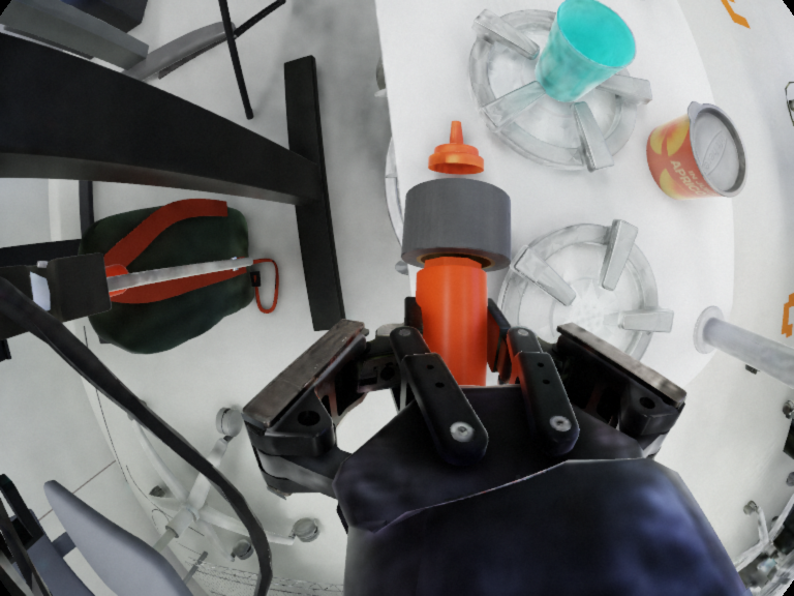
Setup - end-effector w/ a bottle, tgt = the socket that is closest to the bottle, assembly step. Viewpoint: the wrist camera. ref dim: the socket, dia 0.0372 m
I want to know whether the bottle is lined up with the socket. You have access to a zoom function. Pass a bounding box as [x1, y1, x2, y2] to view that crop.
[340, 190, 550, 400]
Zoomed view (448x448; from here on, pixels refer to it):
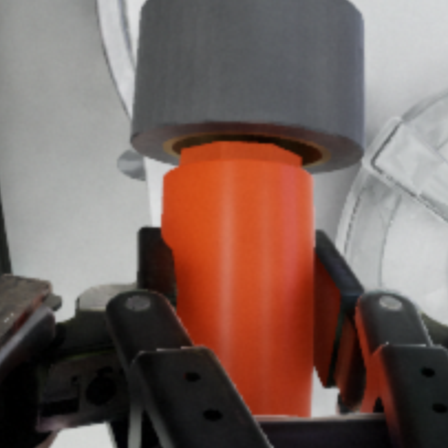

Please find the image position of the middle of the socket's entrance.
[247, 152]

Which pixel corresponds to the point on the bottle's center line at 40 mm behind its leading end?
[233, 331]

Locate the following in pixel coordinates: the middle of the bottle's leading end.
[238, 159]

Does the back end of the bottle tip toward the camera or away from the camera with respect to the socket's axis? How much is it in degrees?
Toward, 4°

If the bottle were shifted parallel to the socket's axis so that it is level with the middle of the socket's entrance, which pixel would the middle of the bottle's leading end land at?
[239, 145]

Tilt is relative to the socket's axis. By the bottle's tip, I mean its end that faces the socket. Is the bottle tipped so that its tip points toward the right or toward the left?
Its tip points toward the left.

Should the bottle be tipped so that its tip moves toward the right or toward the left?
Its tip should move toward the right.

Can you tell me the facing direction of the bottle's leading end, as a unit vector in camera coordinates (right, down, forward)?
[0.06, -0.98, 0.18]

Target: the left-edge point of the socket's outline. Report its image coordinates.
[172, 149]

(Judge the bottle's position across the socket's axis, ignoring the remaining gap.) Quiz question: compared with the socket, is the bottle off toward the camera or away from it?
Toward it

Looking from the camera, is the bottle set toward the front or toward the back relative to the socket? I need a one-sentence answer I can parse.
It is set toward the front.

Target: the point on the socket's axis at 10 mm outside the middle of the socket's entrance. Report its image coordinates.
[245, 192]

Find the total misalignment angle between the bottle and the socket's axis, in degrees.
4°
